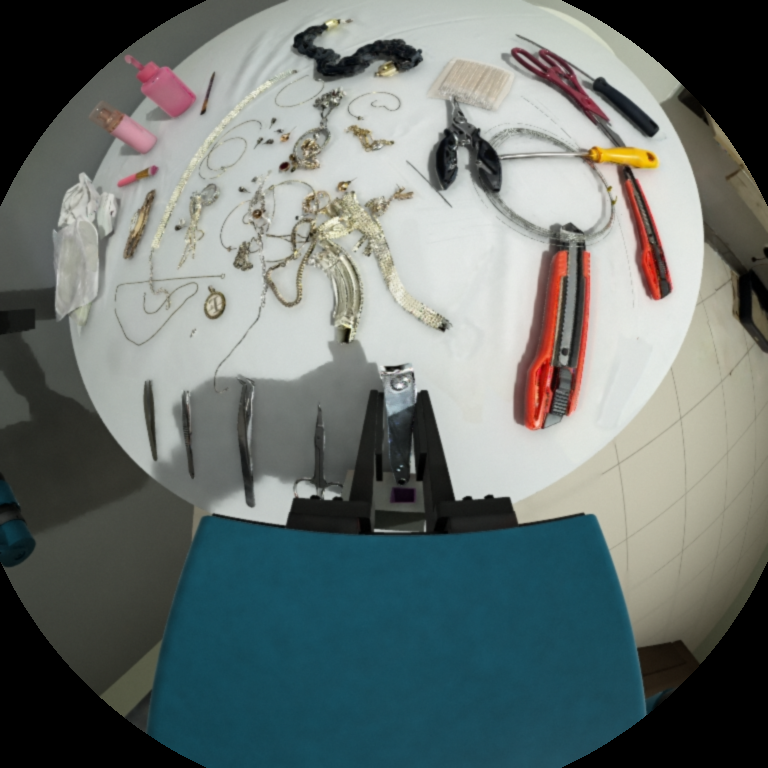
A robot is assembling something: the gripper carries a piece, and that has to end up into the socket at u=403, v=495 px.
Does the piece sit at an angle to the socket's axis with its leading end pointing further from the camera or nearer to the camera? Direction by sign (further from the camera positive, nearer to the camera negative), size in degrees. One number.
-7.4
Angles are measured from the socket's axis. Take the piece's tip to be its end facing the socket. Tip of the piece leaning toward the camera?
Yes
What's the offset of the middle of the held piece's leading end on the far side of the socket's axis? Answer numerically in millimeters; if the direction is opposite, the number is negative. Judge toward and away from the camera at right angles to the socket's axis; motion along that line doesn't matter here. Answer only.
10
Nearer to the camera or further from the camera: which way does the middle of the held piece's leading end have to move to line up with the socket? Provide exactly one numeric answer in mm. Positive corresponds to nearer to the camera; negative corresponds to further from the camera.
10
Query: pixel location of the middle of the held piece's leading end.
(401, 482)
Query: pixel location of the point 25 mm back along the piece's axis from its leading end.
(401, 450)
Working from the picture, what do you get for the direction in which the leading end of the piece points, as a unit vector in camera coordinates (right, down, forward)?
[0.04, 0.91, 0.40]
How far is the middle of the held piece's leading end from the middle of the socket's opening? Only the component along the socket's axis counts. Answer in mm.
1 mm
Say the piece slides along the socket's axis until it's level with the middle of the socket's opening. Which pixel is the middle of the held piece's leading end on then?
(401, 483)
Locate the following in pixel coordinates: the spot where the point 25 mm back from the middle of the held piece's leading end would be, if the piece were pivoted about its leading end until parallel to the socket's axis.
(400, 454)
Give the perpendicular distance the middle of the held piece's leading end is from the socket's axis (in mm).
10
